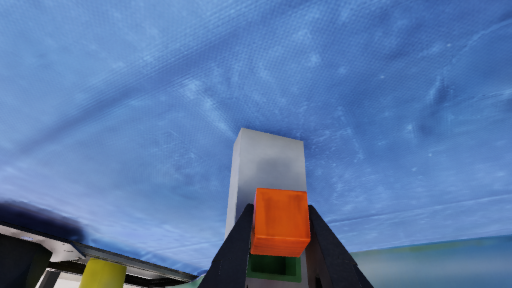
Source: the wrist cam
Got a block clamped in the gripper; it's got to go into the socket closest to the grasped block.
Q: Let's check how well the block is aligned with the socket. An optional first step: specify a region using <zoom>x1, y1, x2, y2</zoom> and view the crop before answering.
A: <zoom>220, 168, 340, 288</zoom>
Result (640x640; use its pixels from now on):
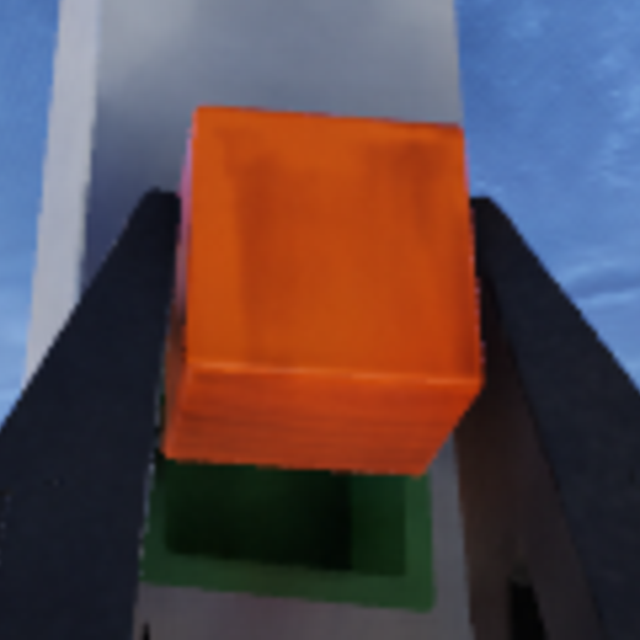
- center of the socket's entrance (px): (287, 433)
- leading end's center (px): (293, 342)
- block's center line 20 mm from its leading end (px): (324, 258)
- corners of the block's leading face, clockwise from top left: (173, 217), (412, 235), (424, 479), (161, 460)
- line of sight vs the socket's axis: 25°
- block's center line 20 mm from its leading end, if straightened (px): (372, 276)
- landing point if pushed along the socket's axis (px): (248, 379)

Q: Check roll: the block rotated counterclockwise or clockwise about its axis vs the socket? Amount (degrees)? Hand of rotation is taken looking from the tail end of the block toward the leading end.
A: clockwise, 1°

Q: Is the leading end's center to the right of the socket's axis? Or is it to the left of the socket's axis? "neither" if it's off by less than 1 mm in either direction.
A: left

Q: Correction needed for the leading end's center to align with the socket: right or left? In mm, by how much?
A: right, 4.3 mm

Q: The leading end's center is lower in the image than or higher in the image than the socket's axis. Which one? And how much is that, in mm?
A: higher, 5.3 mm

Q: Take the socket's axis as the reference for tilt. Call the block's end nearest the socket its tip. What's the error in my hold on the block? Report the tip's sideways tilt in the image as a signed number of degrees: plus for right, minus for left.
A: 13°

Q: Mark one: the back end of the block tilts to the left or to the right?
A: left
